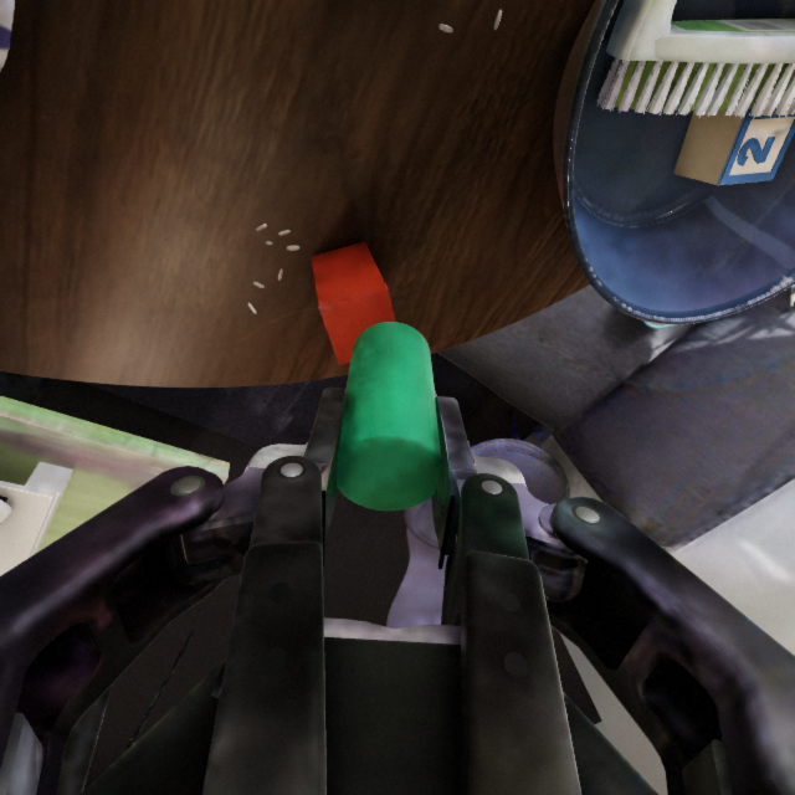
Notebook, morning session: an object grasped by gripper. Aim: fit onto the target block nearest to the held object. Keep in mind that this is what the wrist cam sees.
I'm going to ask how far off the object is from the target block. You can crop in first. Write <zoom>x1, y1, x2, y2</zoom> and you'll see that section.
<zoom>220, 200, 510, 490</zoom>
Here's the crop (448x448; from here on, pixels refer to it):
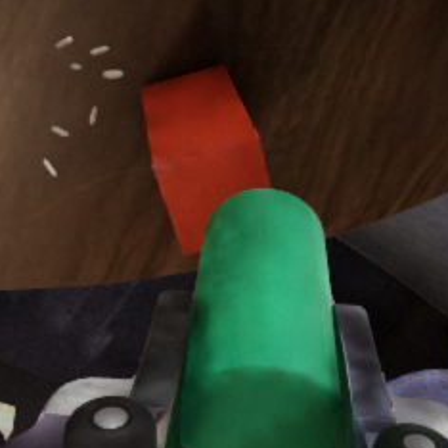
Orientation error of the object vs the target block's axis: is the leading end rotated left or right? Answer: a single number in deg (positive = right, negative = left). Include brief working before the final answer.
Leading end at [264, 240]
50 mm back along its center line: [260, 384]
If it were straight, that would be at [318, 384]
The difference has a component of 55.1 px left
At about 5.53 px/mm, that's 55.1 / 5.53 = 10.0 mm
Its tail end leans asin(10.0 / 50) = 12° that way, so its leading end points right
Answer: 12
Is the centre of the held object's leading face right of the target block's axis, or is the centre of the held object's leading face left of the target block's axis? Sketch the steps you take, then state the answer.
Leading end at [264, 240], target block at [219, 200]
Gap along the axis ≈ 25.2 mm
Pushed straight on, it lands at [245, 192]
Its miss has a component of 27.0 px right
Scale that way ≈ 3.69 px/mm
Offset = 27.0 / 3.69 = 7.3 mm
Answer: right
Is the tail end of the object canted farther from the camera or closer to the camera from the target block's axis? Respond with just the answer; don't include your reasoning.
closer
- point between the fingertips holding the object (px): [261, 341]
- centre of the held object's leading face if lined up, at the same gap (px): [235, 249]
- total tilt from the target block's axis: 12 degrees
